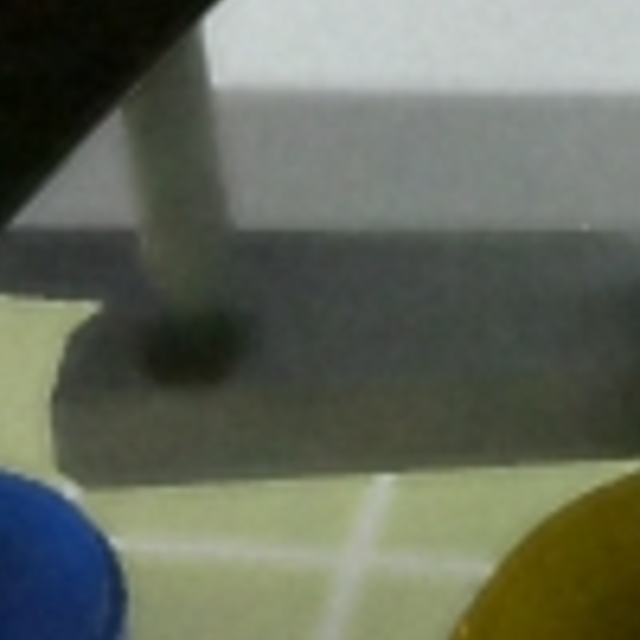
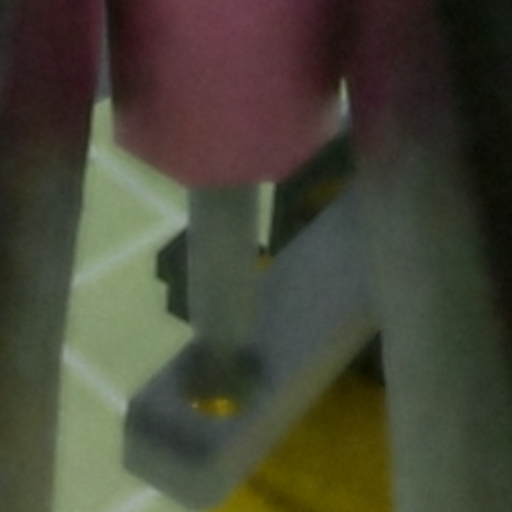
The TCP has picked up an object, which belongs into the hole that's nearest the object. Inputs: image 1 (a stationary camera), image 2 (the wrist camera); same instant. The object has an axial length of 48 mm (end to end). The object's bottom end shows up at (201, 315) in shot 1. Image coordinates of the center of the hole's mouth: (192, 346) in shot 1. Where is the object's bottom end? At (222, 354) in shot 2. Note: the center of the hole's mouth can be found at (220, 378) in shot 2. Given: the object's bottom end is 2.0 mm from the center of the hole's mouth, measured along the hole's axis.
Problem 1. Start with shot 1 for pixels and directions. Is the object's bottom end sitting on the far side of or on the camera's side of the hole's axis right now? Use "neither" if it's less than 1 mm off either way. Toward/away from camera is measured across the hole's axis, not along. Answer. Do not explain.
neither

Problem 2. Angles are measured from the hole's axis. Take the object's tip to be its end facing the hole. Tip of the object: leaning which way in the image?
Right

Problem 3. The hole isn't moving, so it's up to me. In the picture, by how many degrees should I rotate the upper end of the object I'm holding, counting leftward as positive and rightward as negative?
-5°
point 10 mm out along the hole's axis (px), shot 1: (185, 208)
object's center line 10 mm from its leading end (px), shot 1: (178, 176)
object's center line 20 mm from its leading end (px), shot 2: (223, 173)
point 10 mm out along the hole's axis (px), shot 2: (227, 287)
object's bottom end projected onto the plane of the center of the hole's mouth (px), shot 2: (221, 371)
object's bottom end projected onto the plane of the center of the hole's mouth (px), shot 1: (202, 342)
